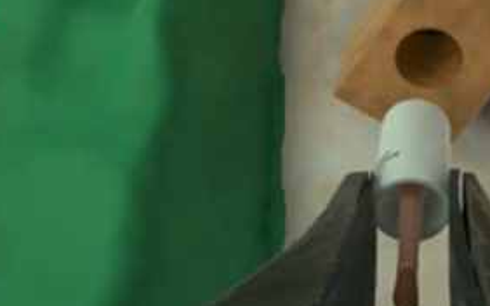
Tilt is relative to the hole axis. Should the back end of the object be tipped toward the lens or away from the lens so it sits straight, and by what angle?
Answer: Away from the lens, 3°

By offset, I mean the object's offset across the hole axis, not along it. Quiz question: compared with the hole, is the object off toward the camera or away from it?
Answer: Away from it

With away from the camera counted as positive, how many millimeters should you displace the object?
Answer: -4.5 mm

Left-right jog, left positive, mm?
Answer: -2.4 mm

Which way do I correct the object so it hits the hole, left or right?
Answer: right

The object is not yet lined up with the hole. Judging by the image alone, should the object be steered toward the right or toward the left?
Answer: Toward the right
